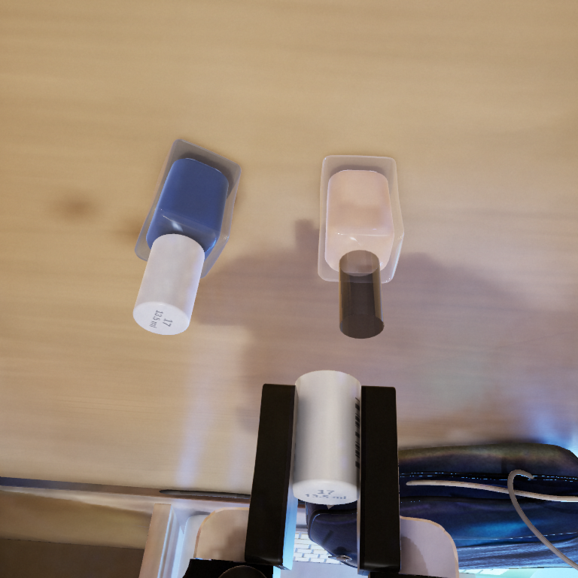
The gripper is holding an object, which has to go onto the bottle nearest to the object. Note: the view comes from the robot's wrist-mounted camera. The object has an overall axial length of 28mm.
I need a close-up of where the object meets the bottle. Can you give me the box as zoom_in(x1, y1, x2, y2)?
zoom_in(160, 200, 520, 560)
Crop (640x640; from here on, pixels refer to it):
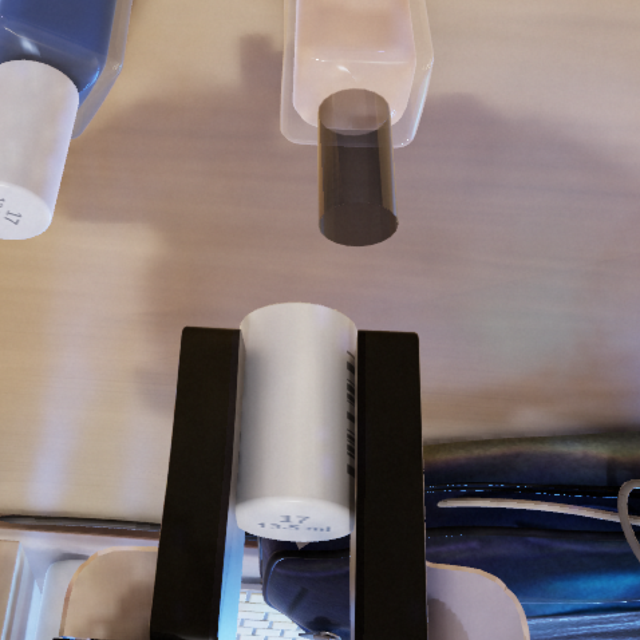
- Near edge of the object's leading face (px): [295, 301]
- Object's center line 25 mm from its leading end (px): [294, 504]
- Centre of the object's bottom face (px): [298, 330]
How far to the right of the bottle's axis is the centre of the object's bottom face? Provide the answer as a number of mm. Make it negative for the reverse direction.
-9.5
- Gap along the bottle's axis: 22.4 mm
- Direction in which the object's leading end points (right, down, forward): [0.07, -0.78, 0.62]
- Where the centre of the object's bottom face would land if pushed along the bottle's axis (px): [299, 206]
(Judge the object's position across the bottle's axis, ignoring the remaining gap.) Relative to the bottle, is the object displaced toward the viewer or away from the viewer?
Toward the viewer
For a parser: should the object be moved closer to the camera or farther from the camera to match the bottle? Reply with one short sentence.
It should be moved farther from the camera.
